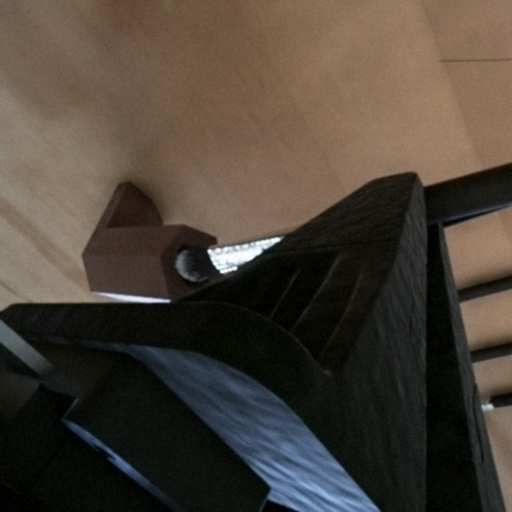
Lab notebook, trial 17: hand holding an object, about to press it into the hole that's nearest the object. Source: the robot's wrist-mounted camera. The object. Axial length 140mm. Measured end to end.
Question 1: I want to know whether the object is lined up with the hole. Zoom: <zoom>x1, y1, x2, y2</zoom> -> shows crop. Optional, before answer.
<zoom>80, 180, 270, 370</zoom>
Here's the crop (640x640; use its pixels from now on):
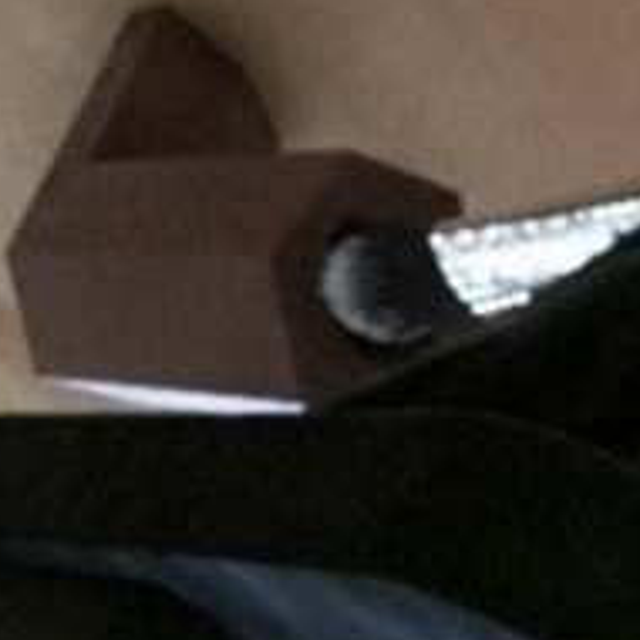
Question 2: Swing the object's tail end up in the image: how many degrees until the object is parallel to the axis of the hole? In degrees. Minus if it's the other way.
-12.0
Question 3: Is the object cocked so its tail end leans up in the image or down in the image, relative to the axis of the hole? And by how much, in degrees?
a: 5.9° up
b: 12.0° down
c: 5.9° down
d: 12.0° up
d
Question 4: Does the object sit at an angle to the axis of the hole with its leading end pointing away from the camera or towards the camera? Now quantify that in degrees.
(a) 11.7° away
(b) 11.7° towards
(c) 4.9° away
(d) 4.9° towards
d
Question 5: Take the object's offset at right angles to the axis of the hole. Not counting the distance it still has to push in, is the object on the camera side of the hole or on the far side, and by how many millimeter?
On the camera side, 9 mm.
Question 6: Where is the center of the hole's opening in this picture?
(384, 293)
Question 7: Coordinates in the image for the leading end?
(335, 303)
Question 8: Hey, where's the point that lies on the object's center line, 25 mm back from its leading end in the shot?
(558, 245)
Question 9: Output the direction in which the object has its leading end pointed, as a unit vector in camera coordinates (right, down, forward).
[-0.78, 0.20, 0.60]
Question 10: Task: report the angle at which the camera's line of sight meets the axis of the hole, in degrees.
40.3°
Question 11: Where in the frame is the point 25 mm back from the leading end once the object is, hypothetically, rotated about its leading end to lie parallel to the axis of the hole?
(542, 312)
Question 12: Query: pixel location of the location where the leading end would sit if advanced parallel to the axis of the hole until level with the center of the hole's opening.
(307, 302)
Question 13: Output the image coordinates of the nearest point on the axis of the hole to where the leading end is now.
(412, 294)
